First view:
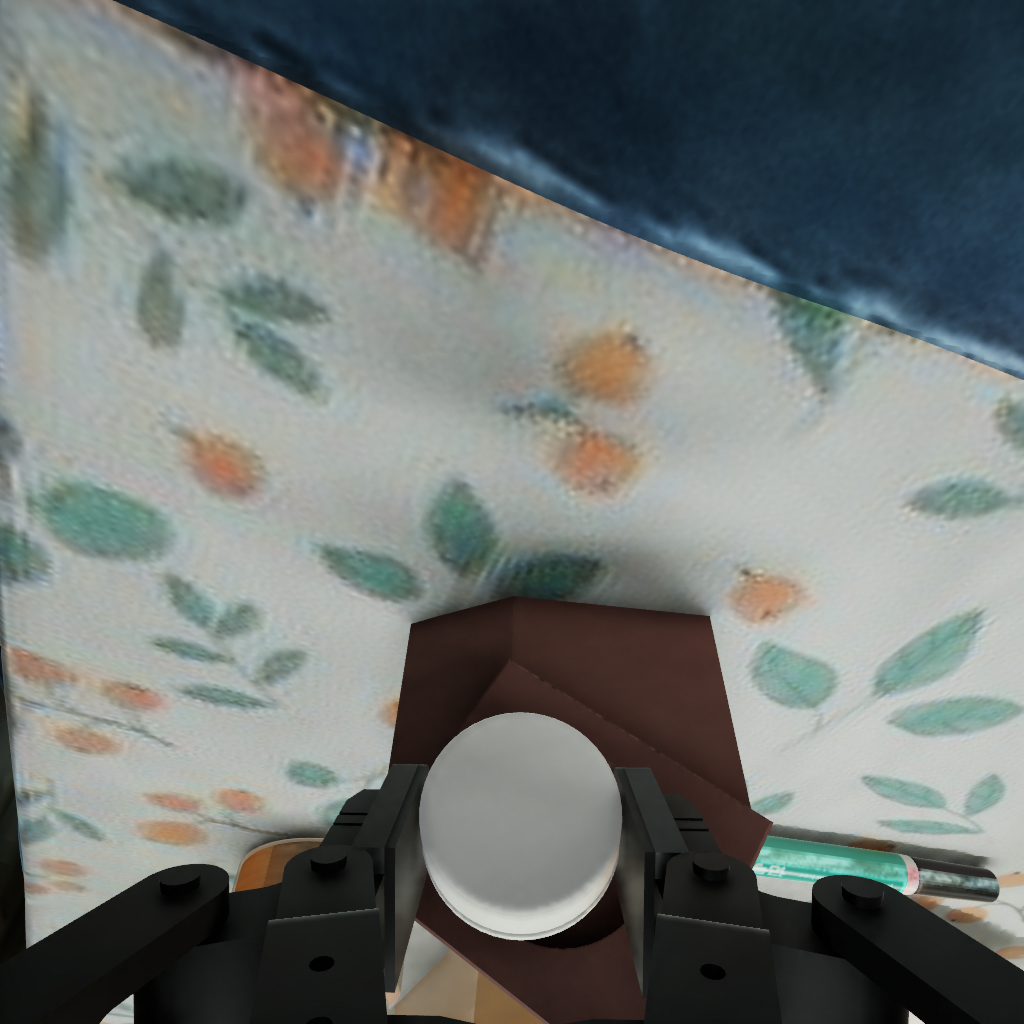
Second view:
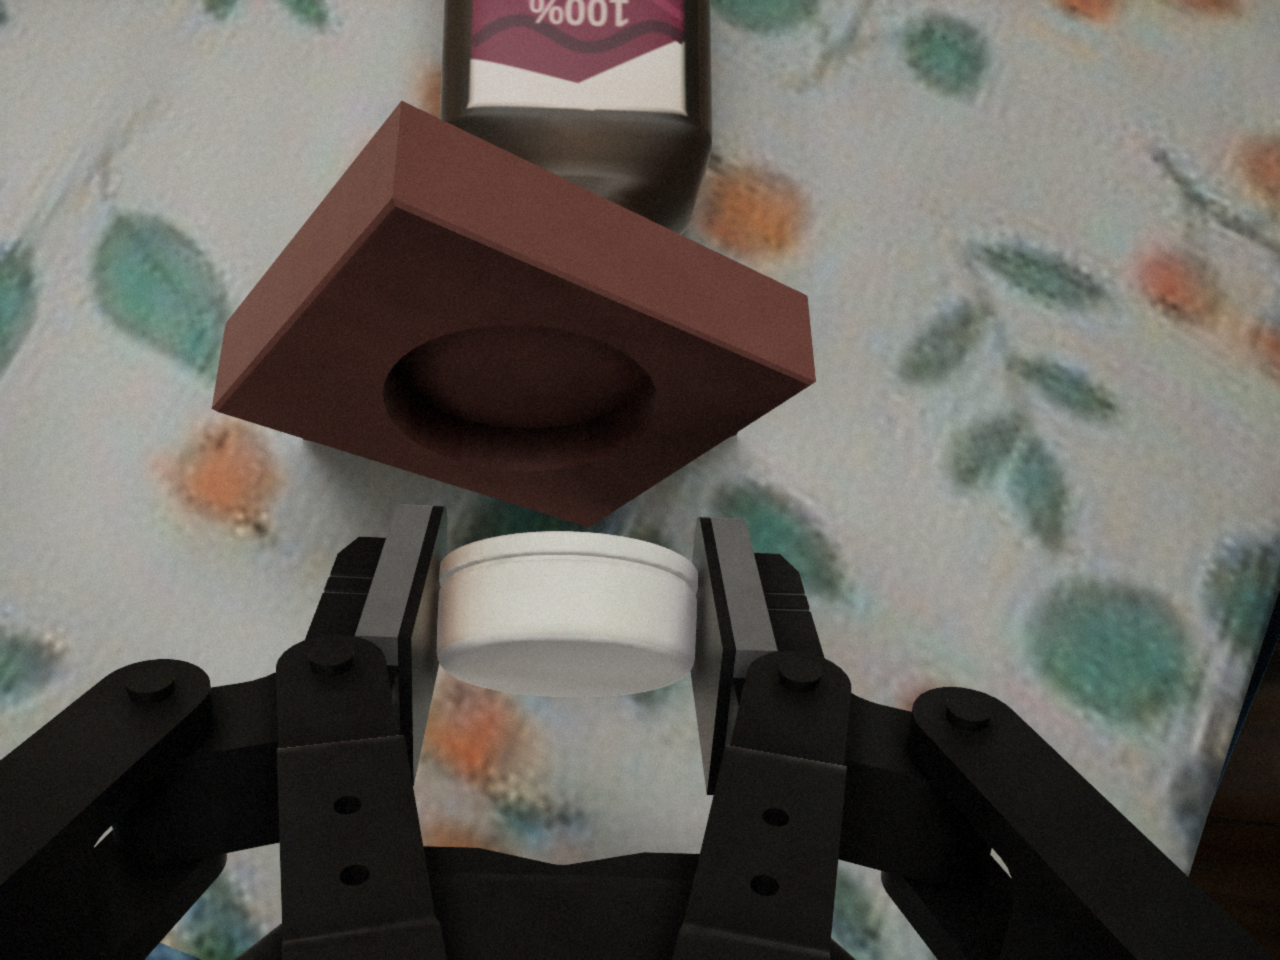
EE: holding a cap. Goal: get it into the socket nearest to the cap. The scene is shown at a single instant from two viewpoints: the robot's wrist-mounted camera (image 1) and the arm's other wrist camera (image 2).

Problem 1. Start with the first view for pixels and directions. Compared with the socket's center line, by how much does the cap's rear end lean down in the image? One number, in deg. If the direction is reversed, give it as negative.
-7

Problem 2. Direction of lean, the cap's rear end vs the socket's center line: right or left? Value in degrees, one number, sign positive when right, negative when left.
1

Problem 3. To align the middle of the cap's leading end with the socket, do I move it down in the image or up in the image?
Up
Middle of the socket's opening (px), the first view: (559, 839)
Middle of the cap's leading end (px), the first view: (521, 830)
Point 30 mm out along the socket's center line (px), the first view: (560, 811)
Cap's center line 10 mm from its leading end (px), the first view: (520, 812)
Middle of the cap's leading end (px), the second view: (569, 573)
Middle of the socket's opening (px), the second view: (521, 404)
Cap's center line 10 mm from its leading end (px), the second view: (566, 641)
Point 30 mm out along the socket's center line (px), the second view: (516, 578)
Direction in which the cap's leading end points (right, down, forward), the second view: [0.01, -0.93, 0.38]
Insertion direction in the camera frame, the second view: [-0.02, -0.88, 0.48]
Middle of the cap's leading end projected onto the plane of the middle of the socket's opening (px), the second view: (570, 393)
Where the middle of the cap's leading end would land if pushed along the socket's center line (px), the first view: (525, 856)

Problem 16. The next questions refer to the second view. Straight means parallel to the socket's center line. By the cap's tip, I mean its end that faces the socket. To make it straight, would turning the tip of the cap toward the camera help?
No

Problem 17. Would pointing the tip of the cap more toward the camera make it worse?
Yes
